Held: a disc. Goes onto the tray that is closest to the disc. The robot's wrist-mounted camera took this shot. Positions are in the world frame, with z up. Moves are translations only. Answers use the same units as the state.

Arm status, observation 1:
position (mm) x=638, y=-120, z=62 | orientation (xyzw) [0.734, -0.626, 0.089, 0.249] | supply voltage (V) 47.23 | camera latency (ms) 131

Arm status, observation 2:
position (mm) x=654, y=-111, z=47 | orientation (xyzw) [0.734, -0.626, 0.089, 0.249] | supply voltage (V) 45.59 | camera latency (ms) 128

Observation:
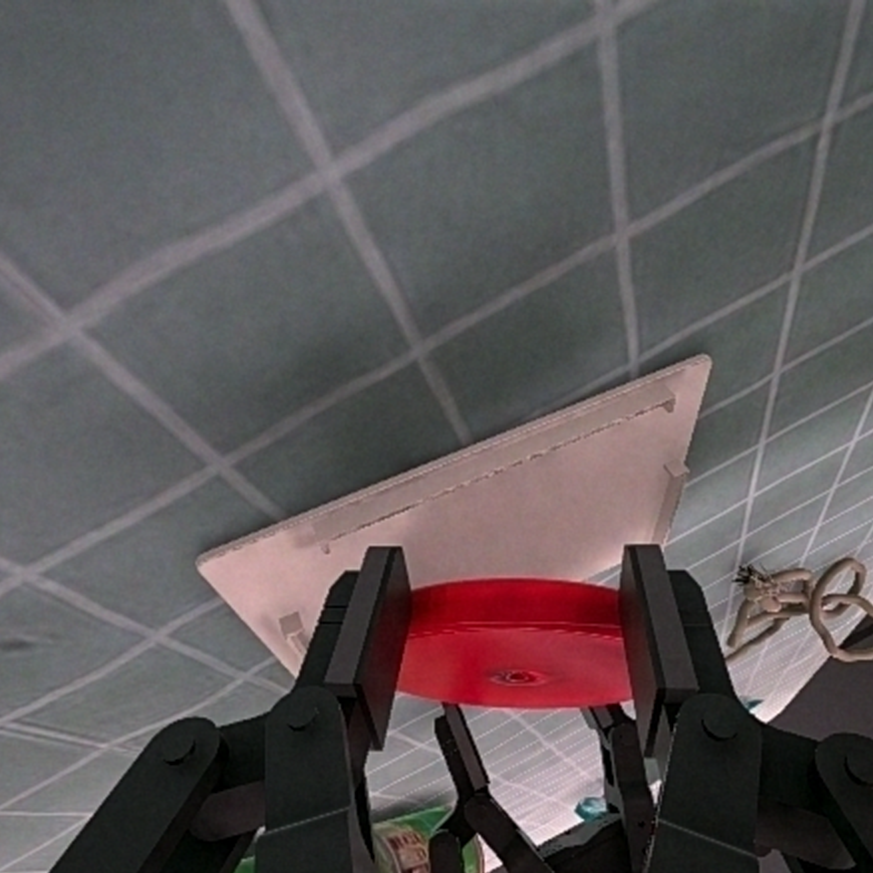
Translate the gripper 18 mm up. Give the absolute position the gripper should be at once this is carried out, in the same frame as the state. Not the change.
x=654, y=-111, z=65

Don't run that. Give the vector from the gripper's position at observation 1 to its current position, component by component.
x=16, y=9, z=-15

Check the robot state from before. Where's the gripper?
x=654, y=-111, z=47
